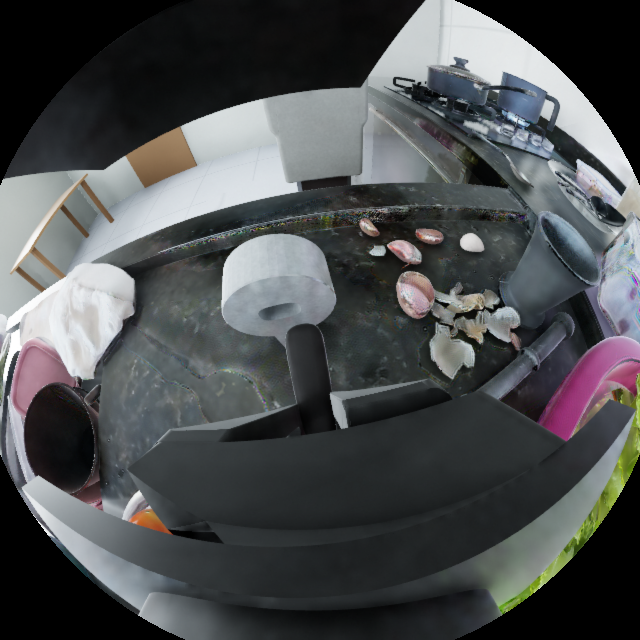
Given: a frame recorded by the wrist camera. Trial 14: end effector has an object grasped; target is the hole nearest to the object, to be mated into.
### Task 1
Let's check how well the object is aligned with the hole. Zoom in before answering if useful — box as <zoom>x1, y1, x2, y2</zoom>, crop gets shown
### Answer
<zoom>160, 220, 360, 420</zoom>
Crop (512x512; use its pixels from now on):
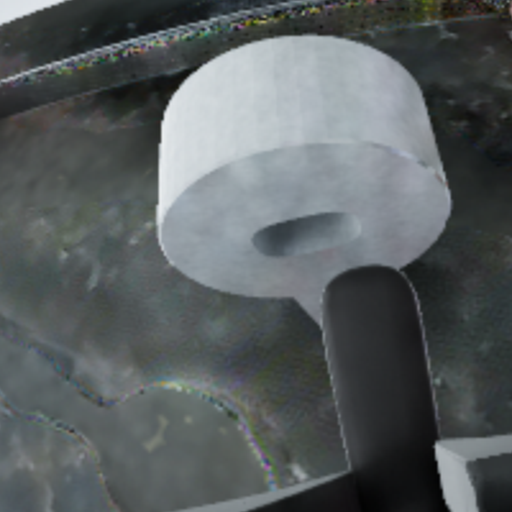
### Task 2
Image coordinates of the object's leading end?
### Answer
[362, 267]
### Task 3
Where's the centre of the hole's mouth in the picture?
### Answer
[306, 235]
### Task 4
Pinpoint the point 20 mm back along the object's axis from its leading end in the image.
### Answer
[380, 369]
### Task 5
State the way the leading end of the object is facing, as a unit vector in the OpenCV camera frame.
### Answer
[-0.18, -0.95, 0.24]
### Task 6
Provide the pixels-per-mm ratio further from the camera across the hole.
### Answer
2.6
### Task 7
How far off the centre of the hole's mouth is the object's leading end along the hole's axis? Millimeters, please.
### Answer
8.0 mm
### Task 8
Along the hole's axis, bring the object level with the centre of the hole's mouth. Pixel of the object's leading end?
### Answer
[356, 232]
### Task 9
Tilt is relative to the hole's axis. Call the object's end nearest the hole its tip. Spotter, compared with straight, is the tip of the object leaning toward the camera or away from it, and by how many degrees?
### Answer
Toward the camera, 13°
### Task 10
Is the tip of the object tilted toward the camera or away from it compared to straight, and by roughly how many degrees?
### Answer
Toward the camera, 13°
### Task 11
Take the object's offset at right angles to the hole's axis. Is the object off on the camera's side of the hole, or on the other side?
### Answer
the other side
